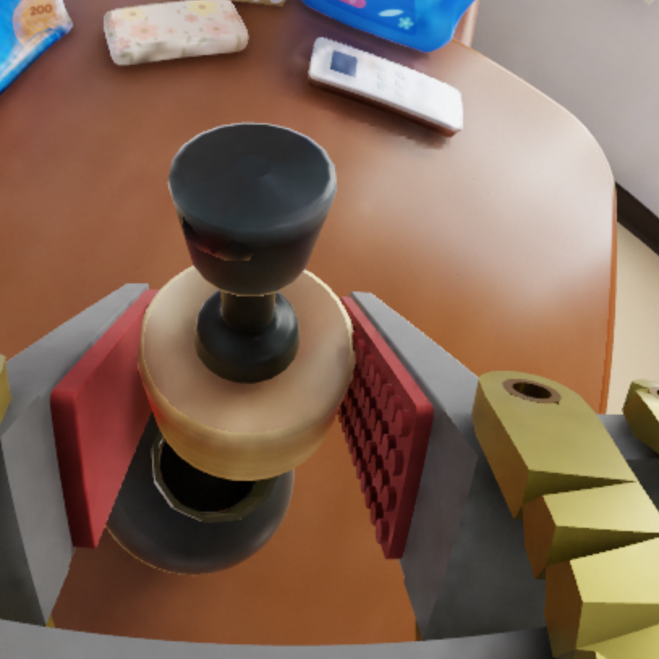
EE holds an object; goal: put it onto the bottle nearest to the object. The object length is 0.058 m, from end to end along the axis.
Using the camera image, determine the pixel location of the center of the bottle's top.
[217, 457]

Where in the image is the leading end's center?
[245, 394]

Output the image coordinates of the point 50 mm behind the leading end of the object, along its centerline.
[251, 215]

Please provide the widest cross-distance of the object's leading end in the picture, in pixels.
182 px

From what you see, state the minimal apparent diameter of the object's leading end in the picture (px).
164 px

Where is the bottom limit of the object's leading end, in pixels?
[244, 483]

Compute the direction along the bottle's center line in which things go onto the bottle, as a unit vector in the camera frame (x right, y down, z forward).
[-0.22, 0.21, 0.95]

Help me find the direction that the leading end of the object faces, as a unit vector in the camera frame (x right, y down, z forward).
[-0.05, 0.44, 0.90]

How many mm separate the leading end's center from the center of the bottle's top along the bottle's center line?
Unclear from nearly end-on: about 17 to 31 mm. A look from the side would help.

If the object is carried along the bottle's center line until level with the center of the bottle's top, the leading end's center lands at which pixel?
[227, 413]

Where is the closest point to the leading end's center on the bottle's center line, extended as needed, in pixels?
[232, 447]

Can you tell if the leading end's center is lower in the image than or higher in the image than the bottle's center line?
higher

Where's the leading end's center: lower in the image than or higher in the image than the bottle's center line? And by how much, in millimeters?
higher, 11 mm

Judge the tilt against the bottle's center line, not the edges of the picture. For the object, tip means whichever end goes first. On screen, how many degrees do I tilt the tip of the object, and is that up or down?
14°, up

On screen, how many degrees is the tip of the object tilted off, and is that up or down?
14°, down

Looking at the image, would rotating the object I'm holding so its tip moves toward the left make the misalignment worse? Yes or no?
No

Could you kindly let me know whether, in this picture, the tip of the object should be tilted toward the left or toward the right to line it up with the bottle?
The tip should be tilted toward the left.

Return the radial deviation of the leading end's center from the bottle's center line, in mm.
11 mm
